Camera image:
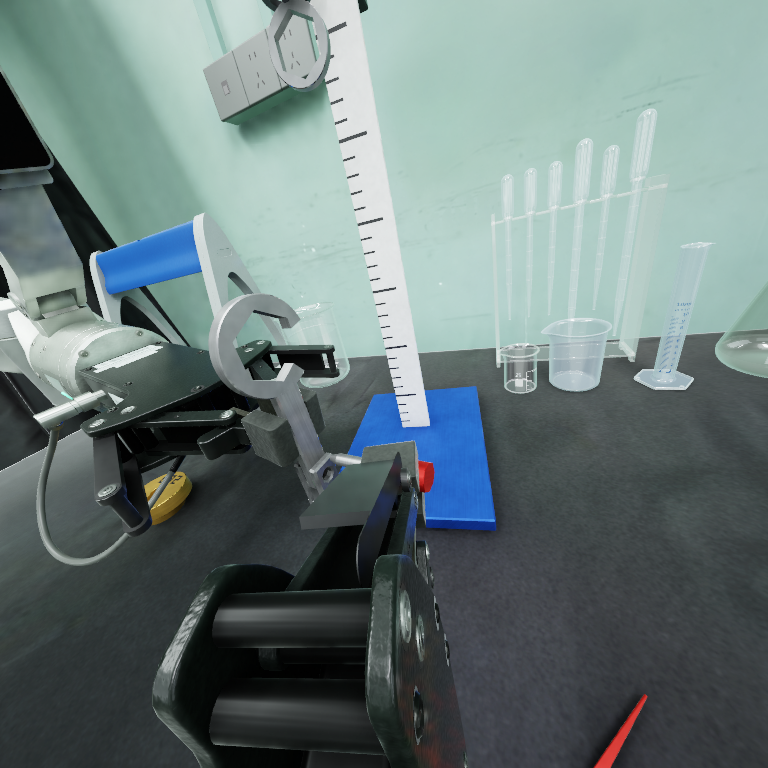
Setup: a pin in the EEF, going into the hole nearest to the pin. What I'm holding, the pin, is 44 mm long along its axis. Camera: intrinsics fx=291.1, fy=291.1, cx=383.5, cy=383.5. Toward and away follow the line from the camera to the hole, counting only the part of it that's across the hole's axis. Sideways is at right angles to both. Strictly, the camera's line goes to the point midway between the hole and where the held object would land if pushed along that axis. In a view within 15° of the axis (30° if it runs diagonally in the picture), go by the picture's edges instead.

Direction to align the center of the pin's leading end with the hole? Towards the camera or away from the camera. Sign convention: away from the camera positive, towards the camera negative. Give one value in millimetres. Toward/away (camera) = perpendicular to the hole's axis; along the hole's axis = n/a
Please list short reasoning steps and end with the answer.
Leading end at (331, 457), hole at (328, 474)
Gap along the axis ≈ 2.0 mm
Pushed straight in, it lands at (327, 456)
Its miss has a component of 6.1 px towards the camera
Scale that way ≈ 1.47 px/mm
Offset = 6.1 / 1.47 = 4.1 mm
Answer: 4.1
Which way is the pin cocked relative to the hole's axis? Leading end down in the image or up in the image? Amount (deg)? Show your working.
Leading end at (331, 457)
30 mm back along its center line: (394, 470)
If it were straight, that would be at (393, 476)
The difference has a component of 6.0 px up in the image
At about 2.83 px/mm, that's 6.0 / 2.83 = 2.1 mm
Its rear end leans asin(2.1 / 30) = 4° that way, so its leading end points down in the image
Answer: down, 4 deg
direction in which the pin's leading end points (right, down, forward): [-0.86, -0.03, 0.50]
